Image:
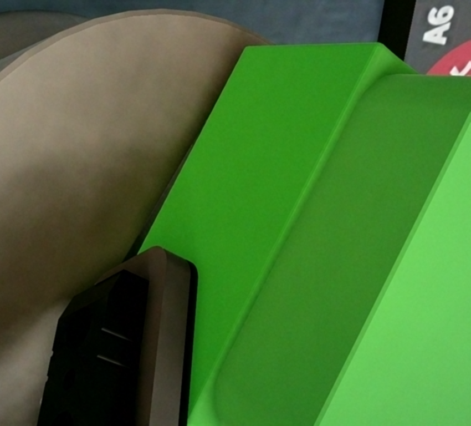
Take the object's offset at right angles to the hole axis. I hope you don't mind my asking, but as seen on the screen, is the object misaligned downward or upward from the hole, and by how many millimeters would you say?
Upward, 16 mm
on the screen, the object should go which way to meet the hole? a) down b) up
a
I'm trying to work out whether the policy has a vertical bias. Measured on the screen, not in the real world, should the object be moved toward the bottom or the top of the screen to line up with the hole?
Bottom
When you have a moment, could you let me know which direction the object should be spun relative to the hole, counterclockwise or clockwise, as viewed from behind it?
Clockwise
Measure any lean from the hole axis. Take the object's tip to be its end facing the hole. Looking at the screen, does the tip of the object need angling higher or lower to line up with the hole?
Lower
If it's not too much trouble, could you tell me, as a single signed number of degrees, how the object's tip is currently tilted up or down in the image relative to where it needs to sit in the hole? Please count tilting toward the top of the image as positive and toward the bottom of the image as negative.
+8°
